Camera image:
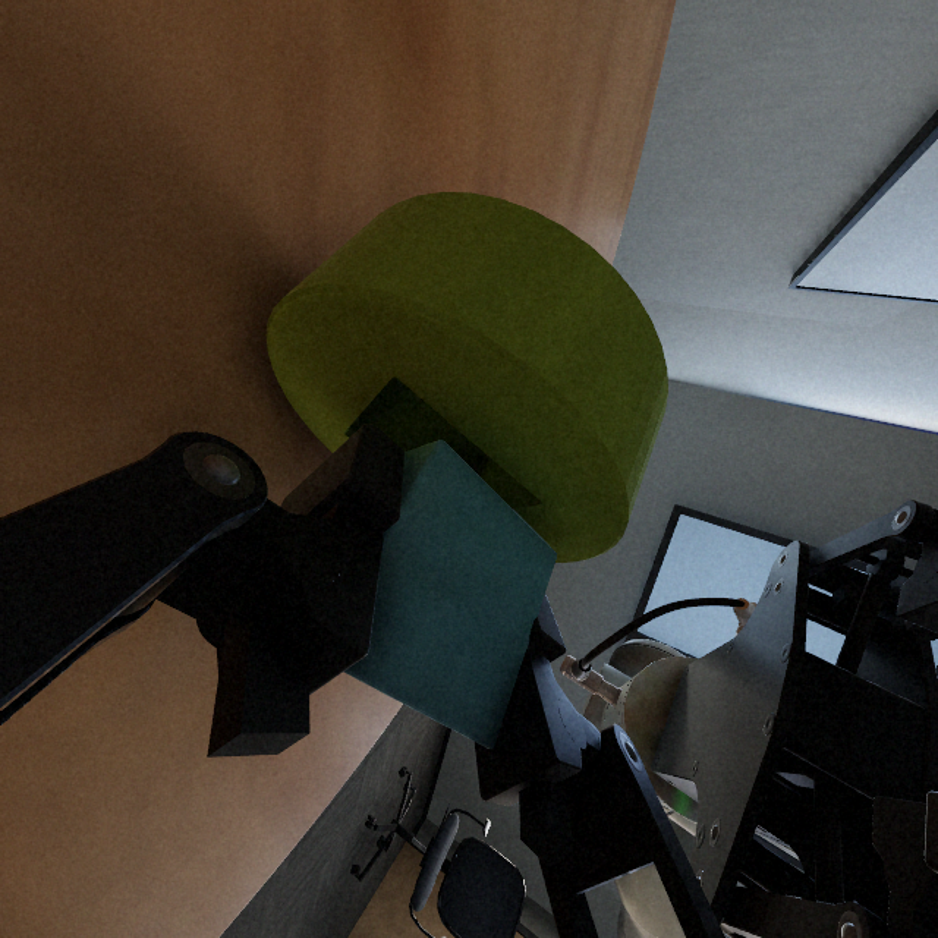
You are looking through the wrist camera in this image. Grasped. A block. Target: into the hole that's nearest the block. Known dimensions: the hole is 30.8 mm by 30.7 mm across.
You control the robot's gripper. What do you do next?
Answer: Tilt the block's back end 5° further from the camera, pivoting on its leading end. Twist it 9° anticlockwise, as seen from its back end. Move the block 7 mm to the left and 2 mm nearer to the camera. Then push it straight in.

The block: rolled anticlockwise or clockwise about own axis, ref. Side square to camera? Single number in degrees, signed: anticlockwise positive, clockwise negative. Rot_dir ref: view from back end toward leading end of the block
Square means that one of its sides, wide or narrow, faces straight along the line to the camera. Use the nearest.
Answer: -30

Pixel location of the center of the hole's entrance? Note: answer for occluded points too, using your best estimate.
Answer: (432, 464)

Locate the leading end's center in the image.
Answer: (447, 509)

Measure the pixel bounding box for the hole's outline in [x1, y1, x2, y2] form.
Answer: [343, 375, 544, 518]

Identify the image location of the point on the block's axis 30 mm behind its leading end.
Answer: (358, 678)

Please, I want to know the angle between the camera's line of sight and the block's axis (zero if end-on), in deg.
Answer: 65°

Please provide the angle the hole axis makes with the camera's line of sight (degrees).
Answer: 66°

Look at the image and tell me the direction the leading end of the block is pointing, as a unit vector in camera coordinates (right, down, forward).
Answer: [0.40, -0.76, 0.52]

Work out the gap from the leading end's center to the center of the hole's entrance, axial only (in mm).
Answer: 5 mm

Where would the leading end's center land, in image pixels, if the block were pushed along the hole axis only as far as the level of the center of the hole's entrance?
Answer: (460, 487)

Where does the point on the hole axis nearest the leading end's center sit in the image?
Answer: (417, 486)
